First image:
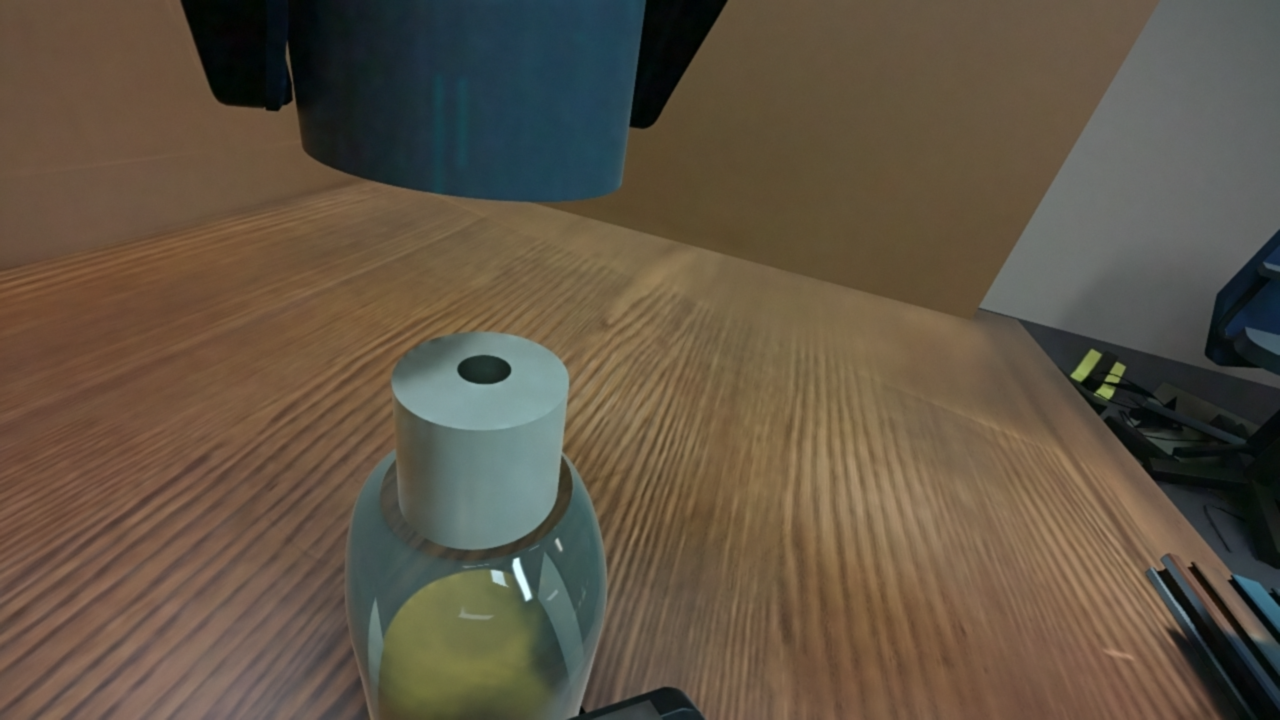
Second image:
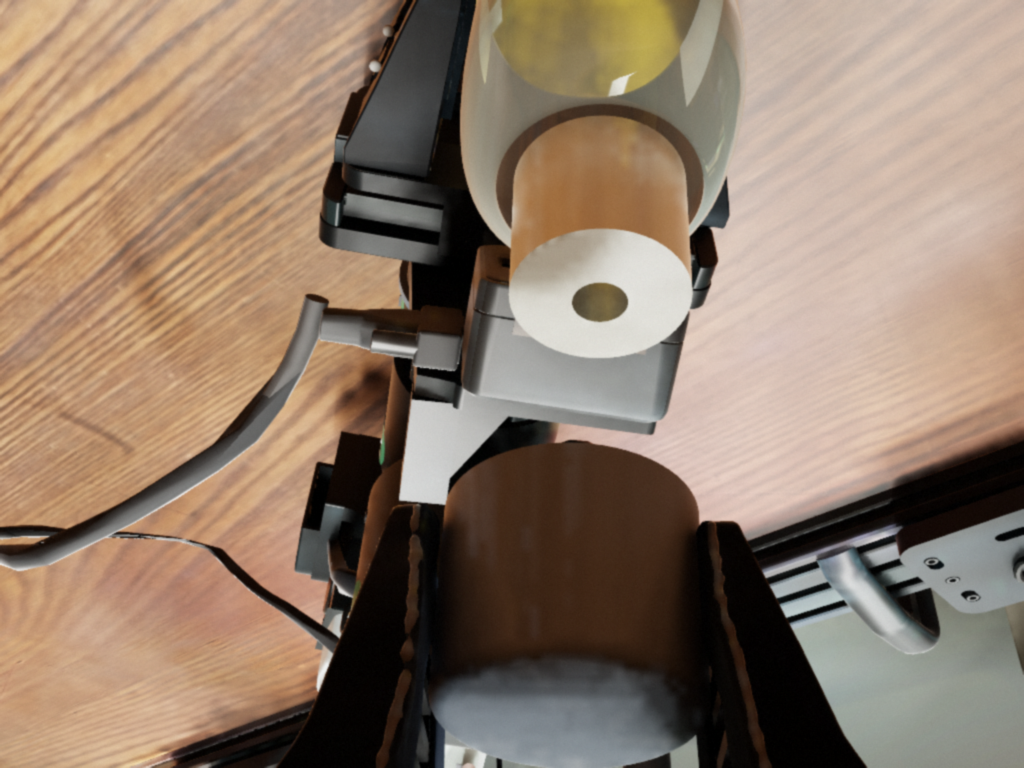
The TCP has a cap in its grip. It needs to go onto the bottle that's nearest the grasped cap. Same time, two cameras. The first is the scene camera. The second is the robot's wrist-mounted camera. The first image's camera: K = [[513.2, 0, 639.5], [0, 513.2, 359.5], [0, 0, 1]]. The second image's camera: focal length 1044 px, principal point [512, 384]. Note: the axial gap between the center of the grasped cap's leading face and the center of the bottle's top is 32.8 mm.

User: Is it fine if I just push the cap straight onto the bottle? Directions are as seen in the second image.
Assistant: Not yet. Move the cap 3.7 mm right and 5.9 mm towards the camera. Then slide it straight on.
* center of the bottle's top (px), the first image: [484, 369]
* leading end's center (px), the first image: [476, 157]
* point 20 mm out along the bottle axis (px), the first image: [487, 246]
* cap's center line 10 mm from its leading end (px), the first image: [477, 52]
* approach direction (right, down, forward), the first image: [-0.18, 0.83, 0.52]
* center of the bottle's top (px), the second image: [600, 302]
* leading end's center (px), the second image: [570, 520]
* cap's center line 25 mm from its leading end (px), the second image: [568, 708]
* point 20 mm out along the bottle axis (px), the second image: [600, 412]
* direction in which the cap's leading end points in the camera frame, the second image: [0.05, -0.75, 0.66]
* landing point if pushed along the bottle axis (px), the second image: [574, 330]
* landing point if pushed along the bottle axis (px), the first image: [473, 396]
